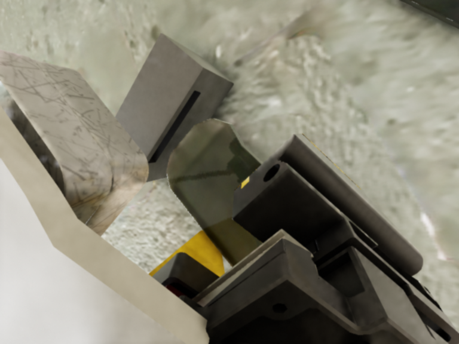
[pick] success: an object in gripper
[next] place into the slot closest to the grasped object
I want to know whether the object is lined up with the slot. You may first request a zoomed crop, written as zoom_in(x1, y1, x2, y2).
zoom_in(110, 50, 280, 220)
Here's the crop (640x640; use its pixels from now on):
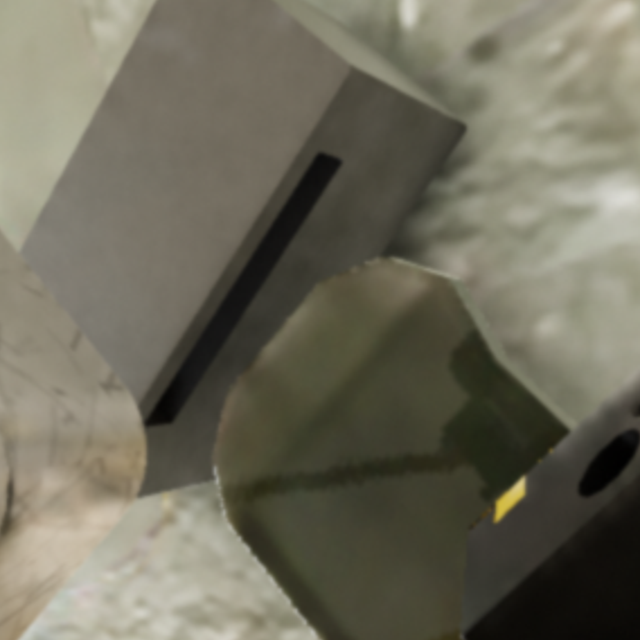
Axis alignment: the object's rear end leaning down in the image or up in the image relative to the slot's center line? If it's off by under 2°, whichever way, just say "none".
Down
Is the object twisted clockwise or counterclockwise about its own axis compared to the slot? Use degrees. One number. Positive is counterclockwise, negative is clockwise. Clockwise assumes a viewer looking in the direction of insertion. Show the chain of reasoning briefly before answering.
Across its leading end, its midline runs from (226, 401) to (330, 271)
Matched to the slot, that would run from (225, 401) to (331, 271)
So it's rolled about 1° counterclockwise
Answer: 1
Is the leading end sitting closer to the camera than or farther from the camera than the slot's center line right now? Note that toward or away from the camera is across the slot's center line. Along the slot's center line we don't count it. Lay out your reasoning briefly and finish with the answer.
Leading end at (276, 338), slot at (239, 298)
Gap along the axis ≈ 7.1 mm
Pushed straight in, it lands at (247, 311)
Its miss has a component of 14.8 px farther from the camera
Scale that way ≈ 2.83 px/mm
Offset = 14.8 / 2.83 = 5.2 mm
Answer: Farther
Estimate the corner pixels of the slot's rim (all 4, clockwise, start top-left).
(318, 151), (344, 159), (171, 423), (141, 427)
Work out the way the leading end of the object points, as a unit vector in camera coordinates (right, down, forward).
[-0.65, -0.73, 0.20]
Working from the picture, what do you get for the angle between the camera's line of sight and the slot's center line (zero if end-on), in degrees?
63°
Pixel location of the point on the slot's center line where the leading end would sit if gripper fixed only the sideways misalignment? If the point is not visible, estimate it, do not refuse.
(269, 326)
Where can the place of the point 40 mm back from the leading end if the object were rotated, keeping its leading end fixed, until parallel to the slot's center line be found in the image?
(453, 503)
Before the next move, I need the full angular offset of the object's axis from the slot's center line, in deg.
6°
